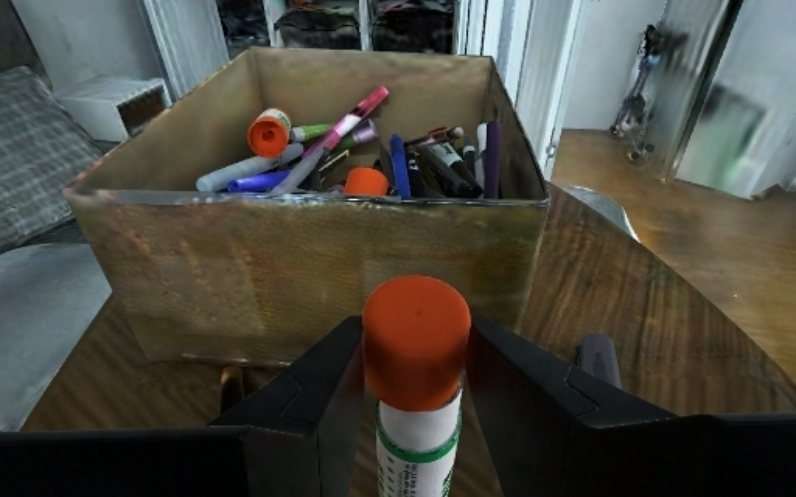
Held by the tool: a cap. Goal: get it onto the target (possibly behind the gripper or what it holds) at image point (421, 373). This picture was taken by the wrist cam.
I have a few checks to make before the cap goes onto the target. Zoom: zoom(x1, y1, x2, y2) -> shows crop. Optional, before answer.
zoom(340, 270, 510, 440)
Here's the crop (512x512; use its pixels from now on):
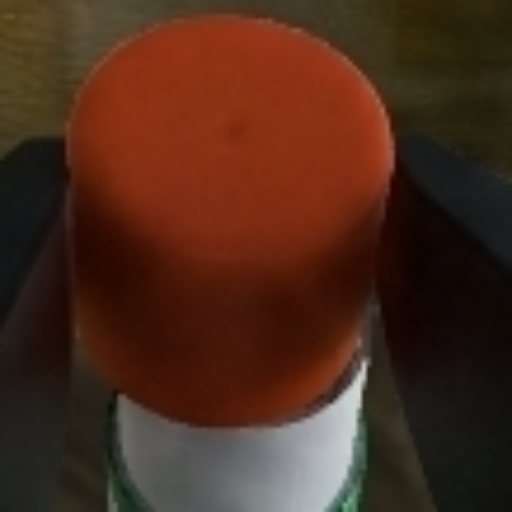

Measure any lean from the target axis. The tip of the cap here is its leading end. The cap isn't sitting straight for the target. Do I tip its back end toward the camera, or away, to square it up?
Away

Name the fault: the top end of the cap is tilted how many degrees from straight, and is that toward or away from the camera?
3.3 degrees toward the camera

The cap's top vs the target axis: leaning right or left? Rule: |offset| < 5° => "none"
none
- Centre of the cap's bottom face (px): (218, 292)
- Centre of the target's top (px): (244, 313)
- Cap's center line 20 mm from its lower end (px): (228, 150)
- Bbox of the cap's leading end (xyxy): [73, 176, 363, 429]
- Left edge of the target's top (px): (117, 303)
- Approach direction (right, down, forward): [-0.01, 0.78, 0.62]
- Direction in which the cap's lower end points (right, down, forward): [-0.02, 0.75, 0.67]
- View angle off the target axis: 35.5°
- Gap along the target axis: 3 mm
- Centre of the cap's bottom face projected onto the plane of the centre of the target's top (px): (217, 310)
